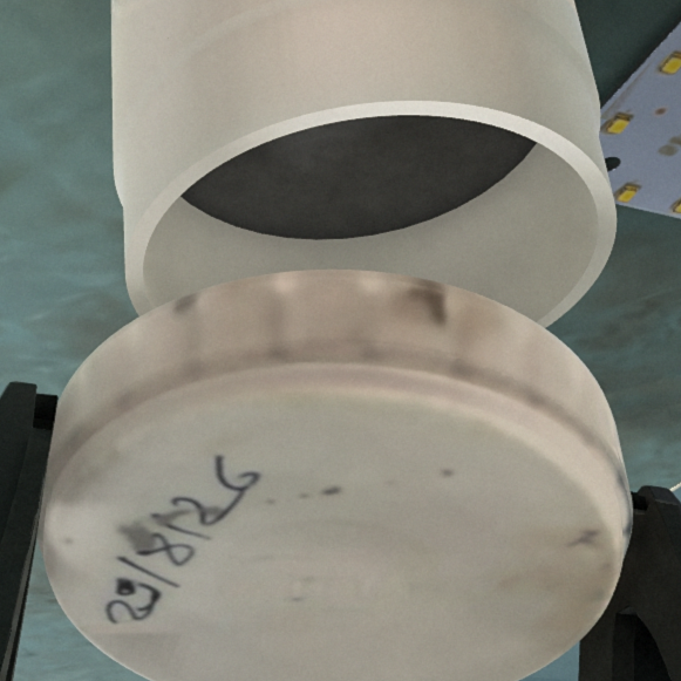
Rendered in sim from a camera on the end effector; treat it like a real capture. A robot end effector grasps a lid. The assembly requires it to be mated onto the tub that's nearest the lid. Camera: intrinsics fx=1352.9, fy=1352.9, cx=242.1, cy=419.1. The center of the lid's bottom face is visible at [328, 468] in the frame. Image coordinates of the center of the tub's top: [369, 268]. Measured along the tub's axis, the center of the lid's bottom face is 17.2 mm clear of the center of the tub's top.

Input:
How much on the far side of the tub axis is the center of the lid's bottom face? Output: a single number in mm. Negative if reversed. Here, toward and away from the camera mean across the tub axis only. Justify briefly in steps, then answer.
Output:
Leading end at [328, 468], tub at [369, 268]
Gap along the axis ≈ 17.2 mm
Pushed straight on, it lands at [315, 337]
Its miss has a component of 62.4 px to the far side
Scale that way ≈ 4.81 px/mm
Offset = 62.4 / 4.81 = 13.0 mm
Final answer: 13.0

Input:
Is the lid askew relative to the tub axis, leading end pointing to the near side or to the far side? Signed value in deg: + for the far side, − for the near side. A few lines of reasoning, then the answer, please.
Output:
If it were straight, the lid would be seen about 64° from end-on
It's seen about 52° from end-on
Its back end leans 64 - 52 = 12° to the near side, so its leading end points to the far side
Final answer: 12

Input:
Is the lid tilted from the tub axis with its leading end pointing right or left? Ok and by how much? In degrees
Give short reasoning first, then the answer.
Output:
Leading end at [328, 468]
10 mm back along its center line: [329, 541]
If it were straight, that would be at [337, 550]
The difference has a component of 6.9 px left
At about 9.3 px/mm, that's 6.9 / 9.3 = 0.7 mm
Its back end leans asin(0.7 / 10) = 4° that way, so its leading end points right
Final answer: right, 4°

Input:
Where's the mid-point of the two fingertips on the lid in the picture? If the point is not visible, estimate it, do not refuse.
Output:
[336, 469]

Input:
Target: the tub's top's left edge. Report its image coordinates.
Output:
[127, 298]

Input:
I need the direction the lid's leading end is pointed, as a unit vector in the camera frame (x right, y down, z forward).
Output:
[0.04, -0.76, 0.64]
